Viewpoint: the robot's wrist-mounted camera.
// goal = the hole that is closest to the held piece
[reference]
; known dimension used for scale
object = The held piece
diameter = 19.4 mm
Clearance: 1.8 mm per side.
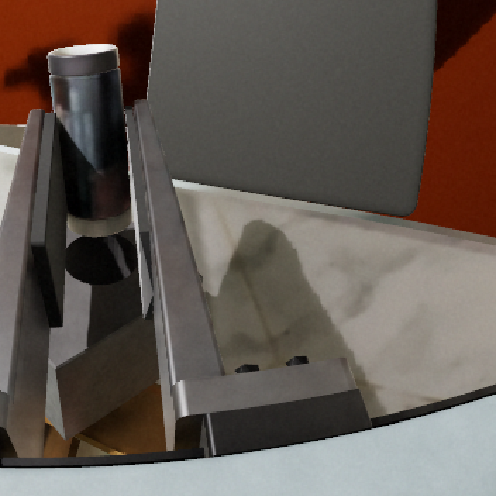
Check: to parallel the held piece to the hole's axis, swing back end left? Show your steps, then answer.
Leading end at (99, 222)
50 mm back along its center line: (83, 55)
If it were straight, that would be at (94, 70)
The difference has a component of 10.8 px left
At about 3.84 px/mm, that's 10.8 / 3.84 = 2.8 mm
Its back end leans asin(2.8 / 50) = 3° that way, so its leading end points right
Answer: no
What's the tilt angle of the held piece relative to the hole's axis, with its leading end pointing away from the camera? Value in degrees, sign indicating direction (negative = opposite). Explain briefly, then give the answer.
If it were straight, the held piece would be seen about 48° from end-on
It's seen about 64° from end-on
Its back end leans 64 - 48 = 16° farther from the camera, so its leading end points closer to the camera
Answer: -16
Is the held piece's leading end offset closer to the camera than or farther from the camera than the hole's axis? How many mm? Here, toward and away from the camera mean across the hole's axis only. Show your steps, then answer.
Leading end at (99, 222), hole at (100, 257)
Gap along the axis ≈ 12.0 mm
Pushed straight in, it lands at (100, 251)
Its miss has a component of 6.0 px farther from the camera
Scale that way ≈ 2.26 px/mm
Offset = 6.0 / 2.26 = 2.7 mm
Answer: farther, 2.7 mm
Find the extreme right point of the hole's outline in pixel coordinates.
(138, 255)
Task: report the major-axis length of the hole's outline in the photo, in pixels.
75 px
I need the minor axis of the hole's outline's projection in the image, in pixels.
53 px
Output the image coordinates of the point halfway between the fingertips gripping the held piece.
(93, 150)
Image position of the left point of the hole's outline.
(63, 258)
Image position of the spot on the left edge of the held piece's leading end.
(67, 225)
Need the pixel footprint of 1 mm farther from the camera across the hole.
2.3
